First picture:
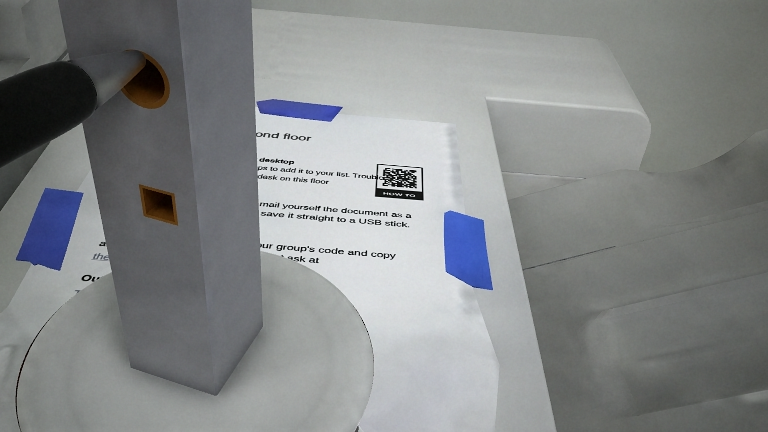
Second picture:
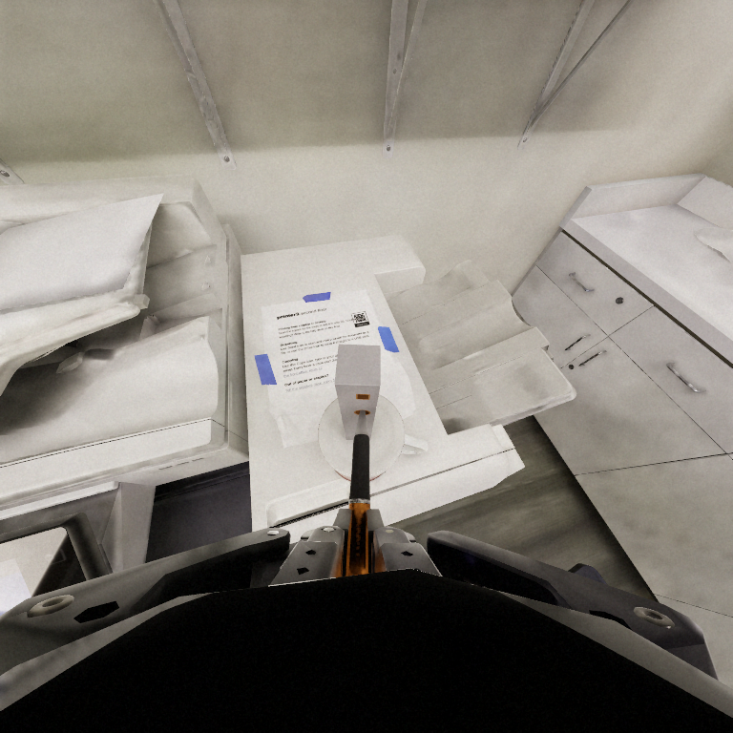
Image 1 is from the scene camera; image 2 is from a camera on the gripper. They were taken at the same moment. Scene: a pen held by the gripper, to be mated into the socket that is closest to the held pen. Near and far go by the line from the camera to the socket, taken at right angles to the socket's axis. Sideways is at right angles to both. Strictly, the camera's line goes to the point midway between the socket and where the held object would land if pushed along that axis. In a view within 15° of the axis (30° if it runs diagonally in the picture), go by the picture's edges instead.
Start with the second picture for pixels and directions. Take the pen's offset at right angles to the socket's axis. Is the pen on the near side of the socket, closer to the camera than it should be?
Yes
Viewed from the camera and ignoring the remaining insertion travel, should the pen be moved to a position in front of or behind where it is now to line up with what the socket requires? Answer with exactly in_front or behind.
behind
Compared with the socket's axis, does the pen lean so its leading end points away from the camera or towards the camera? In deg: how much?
7° away
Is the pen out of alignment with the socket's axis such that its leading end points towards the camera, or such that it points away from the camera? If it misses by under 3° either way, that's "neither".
Away
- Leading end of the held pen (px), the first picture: (137,59)
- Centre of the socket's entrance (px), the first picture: (141,79)
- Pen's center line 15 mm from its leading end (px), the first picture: (84,84)
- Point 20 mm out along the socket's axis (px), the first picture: (72,129)
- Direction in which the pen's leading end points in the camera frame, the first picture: [0.30, -0.45, 0.84]
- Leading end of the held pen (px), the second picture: (362,411)
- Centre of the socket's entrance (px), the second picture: (362,412)
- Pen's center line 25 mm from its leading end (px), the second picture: (361,447)
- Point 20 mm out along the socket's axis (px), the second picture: (361,441)
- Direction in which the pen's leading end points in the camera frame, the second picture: [0.02, -0.80, 0.60]
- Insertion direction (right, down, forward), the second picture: [0.03, -0.86, 0.50]
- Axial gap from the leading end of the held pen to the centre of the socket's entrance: 0.3 mm
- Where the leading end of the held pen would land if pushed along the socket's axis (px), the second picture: (362,410)
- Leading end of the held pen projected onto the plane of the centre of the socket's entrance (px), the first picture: (138,58)
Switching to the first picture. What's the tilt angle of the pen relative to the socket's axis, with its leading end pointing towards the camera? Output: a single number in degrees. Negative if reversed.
-4
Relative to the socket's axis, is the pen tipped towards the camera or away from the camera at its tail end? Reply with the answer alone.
Towards
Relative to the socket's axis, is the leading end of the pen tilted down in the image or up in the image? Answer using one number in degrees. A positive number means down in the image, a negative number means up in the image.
5
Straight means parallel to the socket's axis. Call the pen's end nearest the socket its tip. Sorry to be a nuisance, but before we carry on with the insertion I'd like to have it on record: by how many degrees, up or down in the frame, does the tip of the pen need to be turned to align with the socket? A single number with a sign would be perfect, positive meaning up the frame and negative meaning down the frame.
+5°
